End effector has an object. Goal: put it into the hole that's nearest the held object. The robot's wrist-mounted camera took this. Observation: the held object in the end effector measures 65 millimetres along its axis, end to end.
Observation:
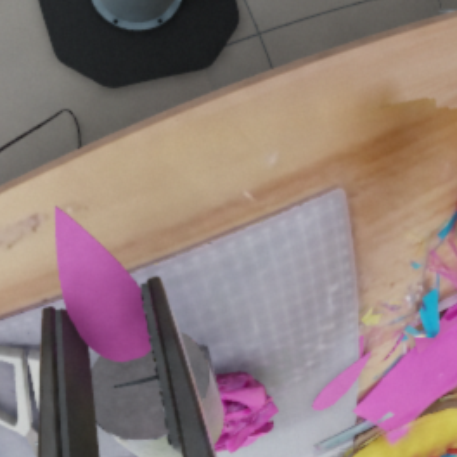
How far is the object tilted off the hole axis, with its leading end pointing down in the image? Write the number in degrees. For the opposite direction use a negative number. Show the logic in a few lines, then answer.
Leading end at (133, 359)
50 mm back along its center line: (77, 249)
If it were straight, that would be at (75, 272)
The difference has a component of 26.6 px up in the image
At about 2.48 px/mm, that's 26.6 / 2.48 = 10.7 mm
Its back end leans asin(10.7 / 50) = 12° that way, so its leading end points down in the image
Answer: 12
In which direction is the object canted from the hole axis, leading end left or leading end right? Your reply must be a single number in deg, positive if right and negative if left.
0
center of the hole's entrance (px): (144, 380)
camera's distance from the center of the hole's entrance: 16.1 cm
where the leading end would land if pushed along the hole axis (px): (149, 383)
